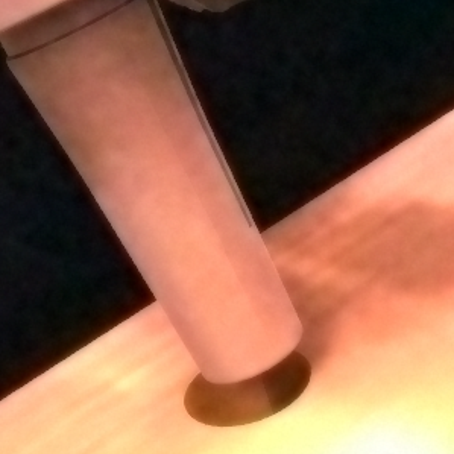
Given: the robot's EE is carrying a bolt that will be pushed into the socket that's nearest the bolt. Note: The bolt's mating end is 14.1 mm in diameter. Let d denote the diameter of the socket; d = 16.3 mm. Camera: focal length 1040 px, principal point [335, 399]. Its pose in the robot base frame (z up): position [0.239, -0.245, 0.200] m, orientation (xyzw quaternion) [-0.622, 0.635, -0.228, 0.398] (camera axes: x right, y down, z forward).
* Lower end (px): [253, 352]
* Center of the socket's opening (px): [247, 384]
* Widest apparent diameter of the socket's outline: 131 px
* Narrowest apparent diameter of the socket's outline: 72 px
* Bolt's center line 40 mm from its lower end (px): [90, 47]
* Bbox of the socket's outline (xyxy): [184, 346, 310, 426]
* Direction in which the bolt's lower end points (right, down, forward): [0.40, 0.79, 0.47]
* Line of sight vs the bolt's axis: 67°
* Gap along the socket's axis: 3.3 mm
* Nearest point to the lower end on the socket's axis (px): [239, 363]
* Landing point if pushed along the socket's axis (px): [260, 374]

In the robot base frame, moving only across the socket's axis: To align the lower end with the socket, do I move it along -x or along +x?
-x

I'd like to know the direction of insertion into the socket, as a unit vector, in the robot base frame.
[0.00, 0.00, -1.00]

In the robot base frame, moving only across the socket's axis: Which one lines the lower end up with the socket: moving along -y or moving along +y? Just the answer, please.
+y

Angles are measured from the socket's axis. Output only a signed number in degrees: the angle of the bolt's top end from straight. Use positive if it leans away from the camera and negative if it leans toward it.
8

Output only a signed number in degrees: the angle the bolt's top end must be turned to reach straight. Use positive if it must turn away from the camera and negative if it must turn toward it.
-8

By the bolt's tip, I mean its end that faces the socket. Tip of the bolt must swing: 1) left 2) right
1

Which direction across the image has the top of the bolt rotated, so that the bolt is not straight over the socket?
Left

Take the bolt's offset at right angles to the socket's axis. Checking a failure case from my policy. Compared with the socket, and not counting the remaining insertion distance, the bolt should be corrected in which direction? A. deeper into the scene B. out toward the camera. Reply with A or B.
B

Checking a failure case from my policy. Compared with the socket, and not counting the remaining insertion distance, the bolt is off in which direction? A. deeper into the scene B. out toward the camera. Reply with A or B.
A

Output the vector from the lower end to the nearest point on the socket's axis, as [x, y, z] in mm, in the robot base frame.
[-1.9, 1.5, 0.0]
